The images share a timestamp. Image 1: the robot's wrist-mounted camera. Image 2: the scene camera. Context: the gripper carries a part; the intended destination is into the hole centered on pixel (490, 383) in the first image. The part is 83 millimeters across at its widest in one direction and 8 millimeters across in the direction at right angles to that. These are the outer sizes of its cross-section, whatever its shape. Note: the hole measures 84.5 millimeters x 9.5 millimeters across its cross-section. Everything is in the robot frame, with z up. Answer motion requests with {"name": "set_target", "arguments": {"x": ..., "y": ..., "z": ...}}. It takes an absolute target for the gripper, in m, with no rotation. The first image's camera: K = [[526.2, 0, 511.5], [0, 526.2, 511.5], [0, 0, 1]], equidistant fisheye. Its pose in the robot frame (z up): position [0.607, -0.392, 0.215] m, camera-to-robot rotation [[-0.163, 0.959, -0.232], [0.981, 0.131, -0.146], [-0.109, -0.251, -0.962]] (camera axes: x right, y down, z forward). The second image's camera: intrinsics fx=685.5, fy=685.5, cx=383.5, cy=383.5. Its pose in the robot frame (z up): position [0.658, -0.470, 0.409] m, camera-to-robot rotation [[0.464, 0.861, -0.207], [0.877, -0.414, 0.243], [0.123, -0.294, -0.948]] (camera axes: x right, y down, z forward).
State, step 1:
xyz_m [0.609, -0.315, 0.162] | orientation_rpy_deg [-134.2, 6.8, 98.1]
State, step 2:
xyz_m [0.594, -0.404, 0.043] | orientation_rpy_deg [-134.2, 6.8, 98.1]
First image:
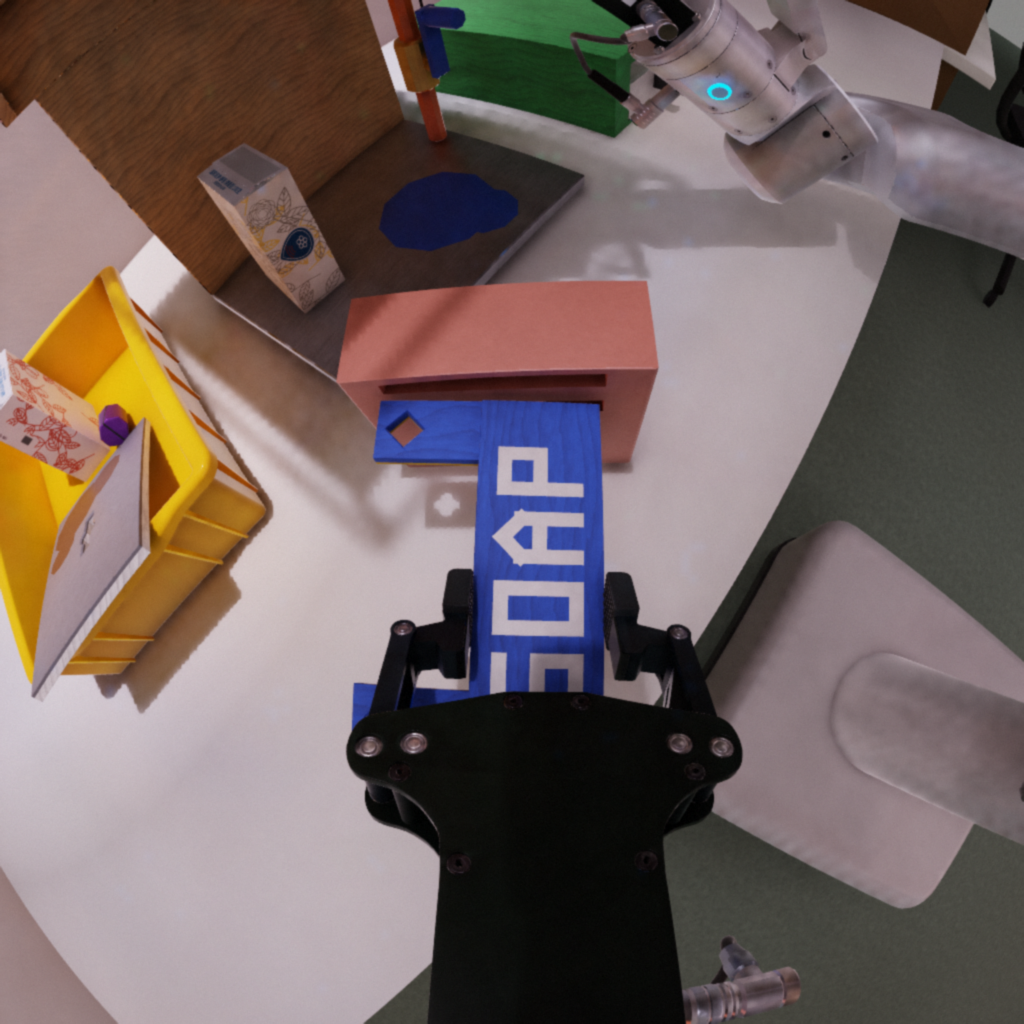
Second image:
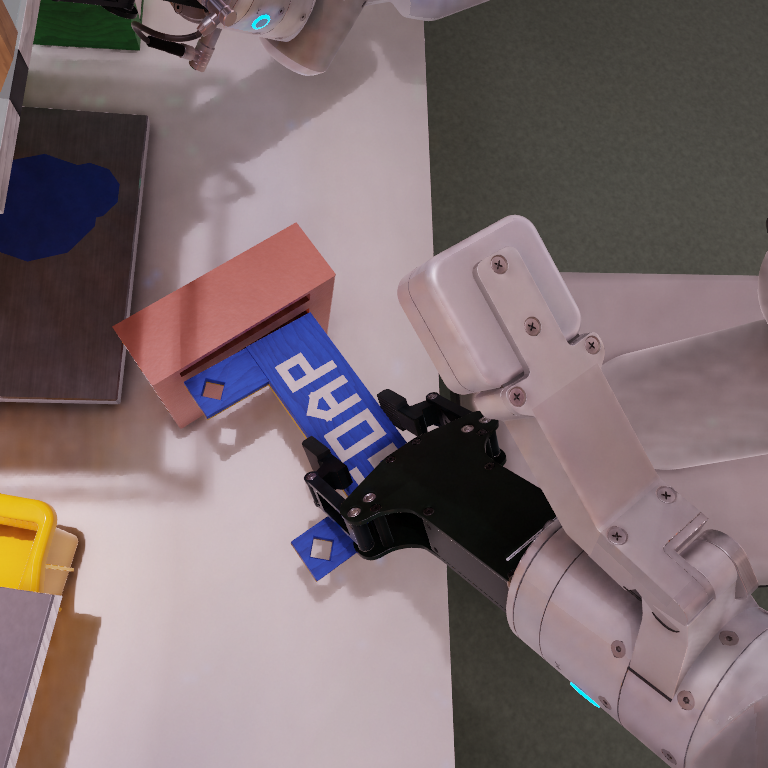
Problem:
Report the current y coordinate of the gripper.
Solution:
-0.404

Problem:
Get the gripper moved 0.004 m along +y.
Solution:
{"name": "set_target", "arguments": {"x": 0.594, "y": -0.400, "z": 0.043}}
